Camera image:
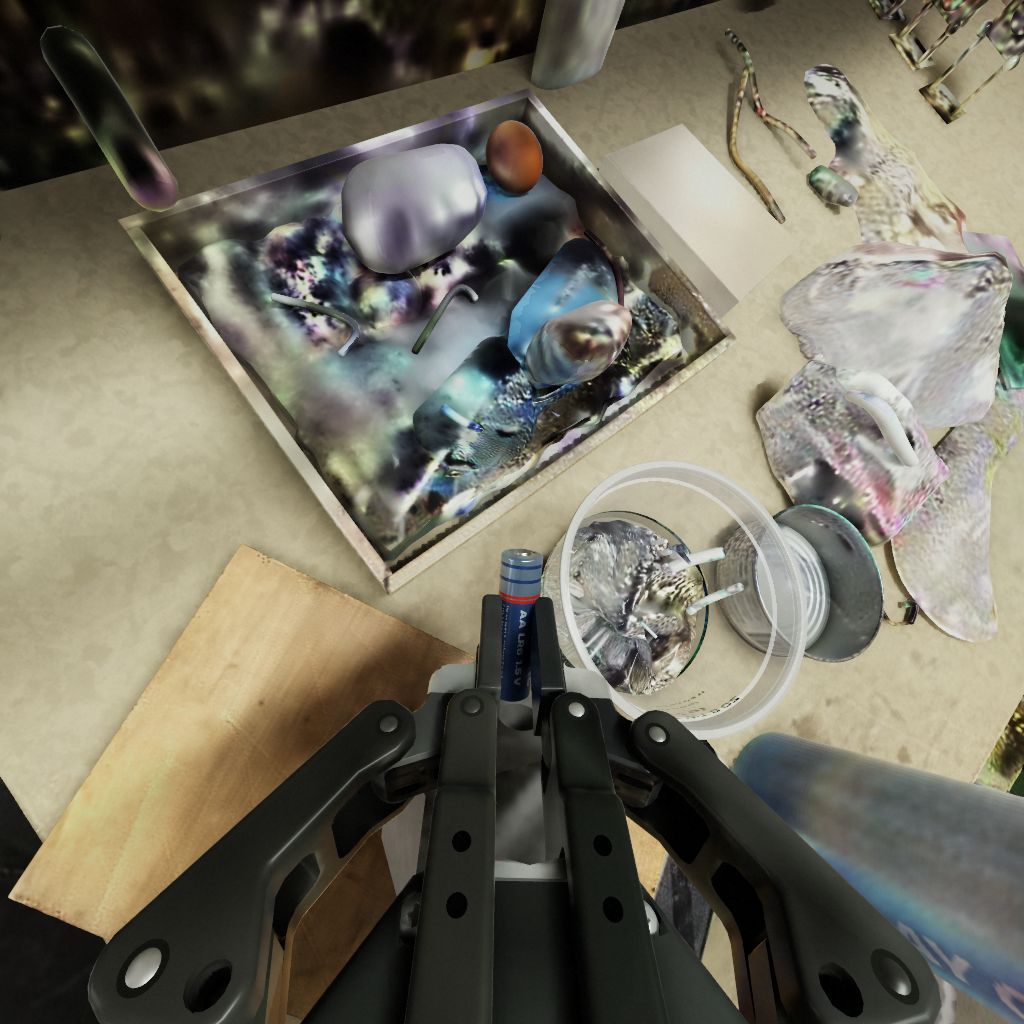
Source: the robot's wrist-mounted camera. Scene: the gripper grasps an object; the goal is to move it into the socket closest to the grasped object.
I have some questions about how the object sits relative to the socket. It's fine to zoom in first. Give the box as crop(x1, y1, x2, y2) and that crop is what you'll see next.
crop(380, 580, 630, 830)
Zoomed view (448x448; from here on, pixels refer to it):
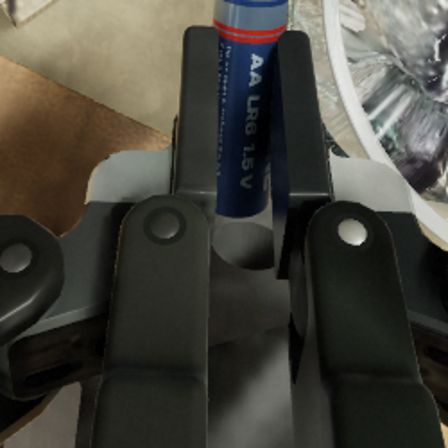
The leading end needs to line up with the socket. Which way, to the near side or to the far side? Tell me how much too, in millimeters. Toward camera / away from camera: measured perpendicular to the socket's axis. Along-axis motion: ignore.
Far side, 2.3 mm
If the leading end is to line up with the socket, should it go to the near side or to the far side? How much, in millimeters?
Far side, 2.3 mm
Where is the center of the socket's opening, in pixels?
[249, 244]
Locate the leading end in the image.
[234, 198]
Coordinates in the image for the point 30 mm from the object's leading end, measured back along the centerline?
[246, 52]
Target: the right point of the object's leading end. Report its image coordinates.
[269, 203]
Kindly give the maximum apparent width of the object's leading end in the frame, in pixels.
71 px
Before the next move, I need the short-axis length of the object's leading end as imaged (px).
40 px
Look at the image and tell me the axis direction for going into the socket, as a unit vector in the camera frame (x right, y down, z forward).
[-0.14, 0.98, 0.17]
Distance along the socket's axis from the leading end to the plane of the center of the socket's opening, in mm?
10.5 mm
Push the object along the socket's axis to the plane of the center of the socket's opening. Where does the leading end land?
[226, 247]
